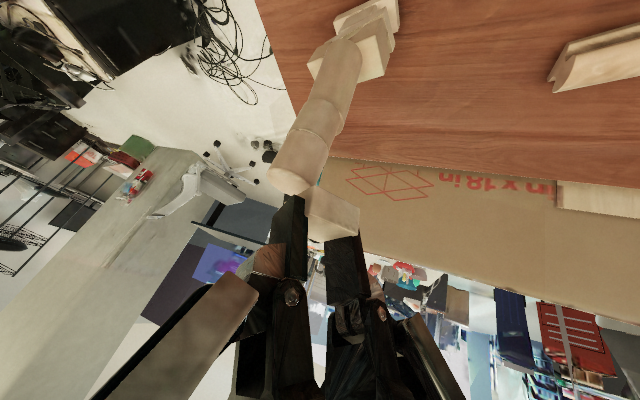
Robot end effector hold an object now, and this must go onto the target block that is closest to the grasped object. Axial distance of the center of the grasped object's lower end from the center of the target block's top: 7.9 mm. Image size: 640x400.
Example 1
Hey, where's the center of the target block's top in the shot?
[289, 184]

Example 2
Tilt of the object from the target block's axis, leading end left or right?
left

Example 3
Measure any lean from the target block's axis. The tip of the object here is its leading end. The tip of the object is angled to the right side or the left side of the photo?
It is angled to the left side.

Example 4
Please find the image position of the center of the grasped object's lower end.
[320, 204]

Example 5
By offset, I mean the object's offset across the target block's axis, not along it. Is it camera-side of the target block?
Yes.

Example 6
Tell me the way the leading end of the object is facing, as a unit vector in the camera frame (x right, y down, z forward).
[0.16, -0.87, 0.46]

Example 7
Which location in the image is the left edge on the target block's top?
[265, 174]

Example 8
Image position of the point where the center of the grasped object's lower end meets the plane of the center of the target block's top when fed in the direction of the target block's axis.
[325, 192]
